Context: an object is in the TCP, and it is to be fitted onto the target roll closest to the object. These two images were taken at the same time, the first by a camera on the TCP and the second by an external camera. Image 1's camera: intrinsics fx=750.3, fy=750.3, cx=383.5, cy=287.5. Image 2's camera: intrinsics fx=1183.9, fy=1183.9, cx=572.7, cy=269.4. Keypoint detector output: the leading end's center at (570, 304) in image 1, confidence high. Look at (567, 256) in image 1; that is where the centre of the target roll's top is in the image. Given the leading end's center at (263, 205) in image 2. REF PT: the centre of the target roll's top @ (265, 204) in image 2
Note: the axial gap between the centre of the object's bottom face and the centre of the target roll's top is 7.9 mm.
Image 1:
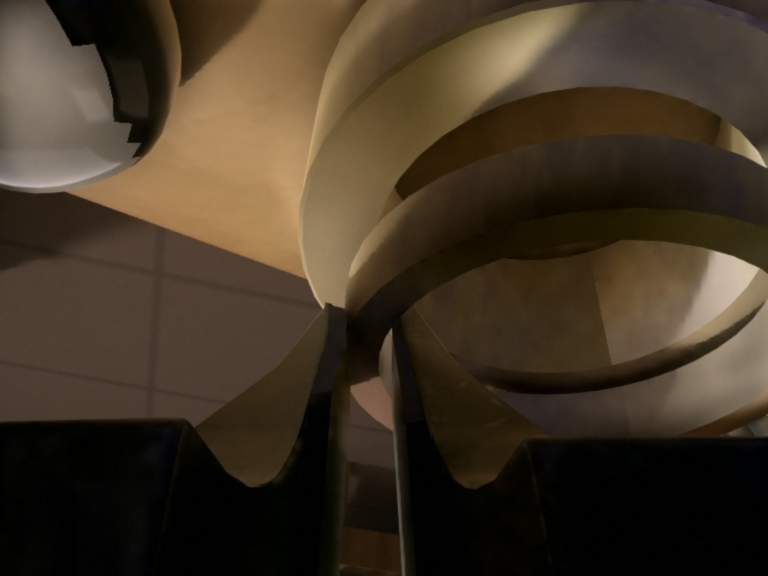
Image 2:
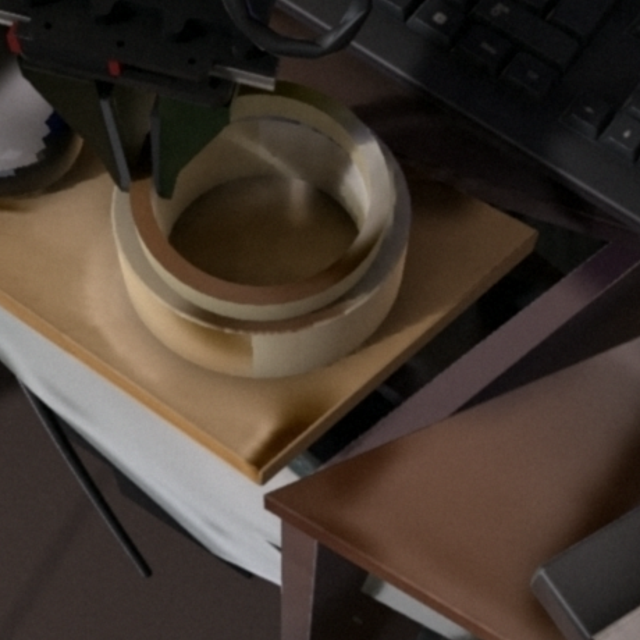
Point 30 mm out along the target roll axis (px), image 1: (588, 376)
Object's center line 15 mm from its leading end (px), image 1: (580, 369)
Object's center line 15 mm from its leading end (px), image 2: (262, 187)
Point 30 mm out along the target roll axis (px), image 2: (264, 158)
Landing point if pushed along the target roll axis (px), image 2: (264, 216)
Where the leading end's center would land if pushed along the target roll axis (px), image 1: (565, 275)

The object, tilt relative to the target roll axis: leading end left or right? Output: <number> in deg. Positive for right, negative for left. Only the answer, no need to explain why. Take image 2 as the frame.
1

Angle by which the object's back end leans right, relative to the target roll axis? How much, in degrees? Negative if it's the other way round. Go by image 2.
-1

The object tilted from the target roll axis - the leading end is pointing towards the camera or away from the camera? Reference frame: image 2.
Away

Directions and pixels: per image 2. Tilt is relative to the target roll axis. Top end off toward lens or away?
toward

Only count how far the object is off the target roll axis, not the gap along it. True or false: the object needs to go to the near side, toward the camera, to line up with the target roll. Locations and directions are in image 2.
False

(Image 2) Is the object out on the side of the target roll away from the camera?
No

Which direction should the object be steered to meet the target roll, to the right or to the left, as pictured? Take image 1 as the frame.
It should be steered to the right.
